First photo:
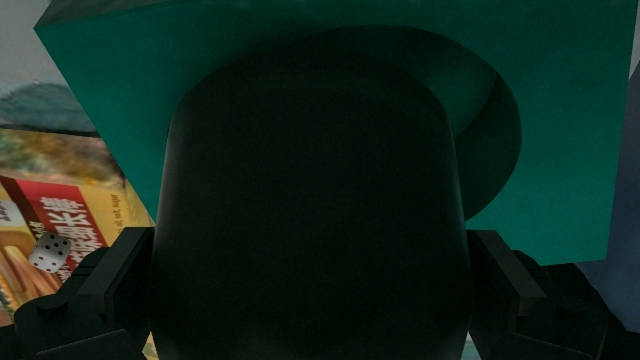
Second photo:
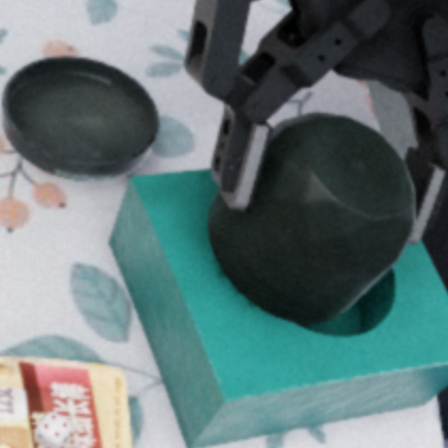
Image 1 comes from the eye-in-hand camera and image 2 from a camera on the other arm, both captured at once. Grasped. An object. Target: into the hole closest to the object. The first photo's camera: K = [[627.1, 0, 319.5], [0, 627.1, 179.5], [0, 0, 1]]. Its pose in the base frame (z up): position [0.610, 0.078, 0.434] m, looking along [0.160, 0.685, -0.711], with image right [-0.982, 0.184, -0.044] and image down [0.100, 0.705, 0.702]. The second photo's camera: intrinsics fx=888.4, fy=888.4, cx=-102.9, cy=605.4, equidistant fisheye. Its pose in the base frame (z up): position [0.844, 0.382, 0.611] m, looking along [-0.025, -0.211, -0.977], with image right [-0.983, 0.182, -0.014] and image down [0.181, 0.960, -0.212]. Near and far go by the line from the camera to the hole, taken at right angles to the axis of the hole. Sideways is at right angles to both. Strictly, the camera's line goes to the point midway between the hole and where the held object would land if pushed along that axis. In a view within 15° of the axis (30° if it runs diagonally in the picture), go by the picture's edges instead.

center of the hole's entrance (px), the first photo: (370, 154)
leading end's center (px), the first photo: (310, 160)
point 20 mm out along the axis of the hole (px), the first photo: (371, 206)
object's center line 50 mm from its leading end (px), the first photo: (311, 330)
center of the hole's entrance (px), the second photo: (317, 258)
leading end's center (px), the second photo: (287, 245)
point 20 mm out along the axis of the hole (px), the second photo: (334, 233)
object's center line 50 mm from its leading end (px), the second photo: (339, 188)
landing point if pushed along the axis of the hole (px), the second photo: (284, 251)
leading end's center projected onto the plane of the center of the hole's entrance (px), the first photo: (311, 148)

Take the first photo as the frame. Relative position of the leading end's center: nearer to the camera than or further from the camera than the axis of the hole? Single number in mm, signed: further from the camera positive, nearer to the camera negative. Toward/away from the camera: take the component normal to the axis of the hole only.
-1.6

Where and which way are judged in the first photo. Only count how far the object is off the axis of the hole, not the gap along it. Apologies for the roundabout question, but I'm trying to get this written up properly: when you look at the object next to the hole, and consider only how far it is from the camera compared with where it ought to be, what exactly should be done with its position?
Move it farther from the camera

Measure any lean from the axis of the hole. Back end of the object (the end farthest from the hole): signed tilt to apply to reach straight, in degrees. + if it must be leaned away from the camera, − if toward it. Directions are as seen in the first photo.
-6°

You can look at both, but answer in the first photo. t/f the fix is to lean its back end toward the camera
true

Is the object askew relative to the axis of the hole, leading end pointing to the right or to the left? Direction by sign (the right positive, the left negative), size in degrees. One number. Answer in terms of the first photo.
-3
